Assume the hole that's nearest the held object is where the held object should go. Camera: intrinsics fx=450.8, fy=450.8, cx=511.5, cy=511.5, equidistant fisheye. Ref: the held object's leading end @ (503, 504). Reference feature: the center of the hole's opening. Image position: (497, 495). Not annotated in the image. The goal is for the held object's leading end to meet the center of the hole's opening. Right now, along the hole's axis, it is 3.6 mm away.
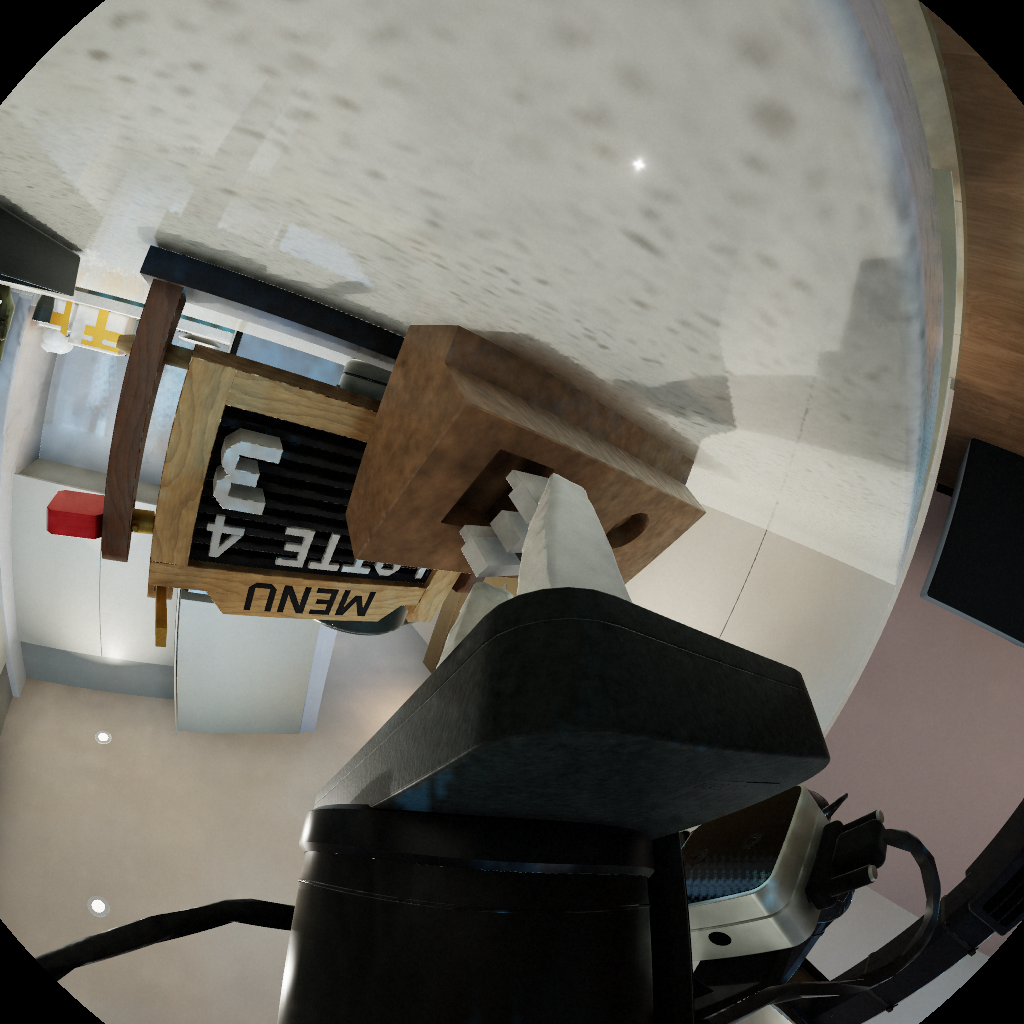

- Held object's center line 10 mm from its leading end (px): (519, 528)
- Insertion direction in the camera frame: [-0.37, -0.73, 0.57]
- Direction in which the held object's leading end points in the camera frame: [-0.48, -0.74, 0.46]
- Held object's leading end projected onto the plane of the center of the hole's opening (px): (499, 496)
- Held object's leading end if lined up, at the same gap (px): (501, 504)
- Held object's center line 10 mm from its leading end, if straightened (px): (515, 528)
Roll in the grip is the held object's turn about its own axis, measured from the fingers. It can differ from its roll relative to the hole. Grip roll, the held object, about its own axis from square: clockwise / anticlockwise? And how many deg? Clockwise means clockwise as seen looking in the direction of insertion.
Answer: Clockwise, 9 degrees
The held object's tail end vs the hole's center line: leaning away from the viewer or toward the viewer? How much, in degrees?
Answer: Away, 7 degrees
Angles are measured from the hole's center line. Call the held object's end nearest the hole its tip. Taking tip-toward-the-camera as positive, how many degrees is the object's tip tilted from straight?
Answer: 7 degrees
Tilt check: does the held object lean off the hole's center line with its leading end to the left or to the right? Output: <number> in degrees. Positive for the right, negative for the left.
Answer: -5
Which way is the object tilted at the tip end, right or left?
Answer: Left
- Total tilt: 9 degrees
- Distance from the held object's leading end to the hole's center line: 0.6 mm
